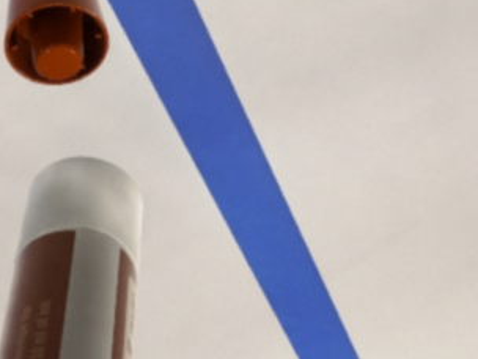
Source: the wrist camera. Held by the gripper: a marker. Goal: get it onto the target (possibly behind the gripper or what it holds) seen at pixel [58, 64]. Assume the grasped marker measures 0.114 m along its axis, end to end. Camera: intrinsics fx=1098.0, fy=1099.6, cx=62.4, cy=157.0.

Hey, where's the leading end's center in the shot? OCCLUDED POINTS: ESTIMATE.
[84, 202]
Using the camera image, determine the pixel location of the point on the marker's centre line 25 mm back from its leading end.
[70, 316]
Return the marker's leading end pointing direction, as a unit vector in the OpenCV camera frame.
[0.09, -0.58, 0.81]
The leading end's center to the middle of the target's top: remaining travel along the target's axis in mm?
35.6 mm
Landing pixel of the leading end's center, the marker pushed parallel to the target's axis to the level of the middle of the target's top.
[70, 54]
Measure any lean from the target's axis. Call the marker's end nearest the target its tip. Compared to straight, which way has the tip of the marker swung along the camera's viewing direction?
Away from the camera
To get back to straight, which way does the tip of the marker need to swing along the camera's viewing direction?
Toward the camera
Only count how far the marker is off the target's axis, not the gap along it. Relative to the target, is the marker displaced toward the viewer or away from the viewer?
Toward the viewer
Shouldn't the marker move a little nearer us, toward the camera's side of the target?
No
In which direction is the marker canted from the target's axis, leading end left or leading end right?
Right
